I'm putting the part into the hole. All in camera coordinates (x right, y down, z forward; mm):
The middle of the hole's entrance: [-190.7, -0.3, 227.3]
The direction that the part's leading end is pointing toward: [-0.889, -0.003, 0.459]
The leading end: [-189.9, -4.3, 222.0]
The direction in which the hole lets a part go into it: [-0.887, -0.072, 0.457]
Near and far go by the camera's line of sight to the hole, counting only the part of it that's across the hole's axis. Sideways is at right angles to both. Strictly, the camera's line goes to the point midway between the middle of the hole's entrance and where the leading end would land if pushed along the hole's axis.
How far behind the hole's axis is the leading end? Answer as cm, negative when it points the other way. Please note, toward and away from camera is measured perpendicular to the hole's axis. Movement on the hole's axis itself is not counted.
-0.50
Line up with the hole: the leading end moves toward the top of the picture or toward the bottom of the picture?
down
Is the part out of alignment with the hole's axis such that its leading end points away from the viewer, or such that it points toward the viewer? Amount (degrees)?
away, 1°
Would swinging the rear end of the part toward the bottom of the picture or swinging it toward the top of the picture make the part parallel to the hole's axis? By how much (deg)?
down, 4°
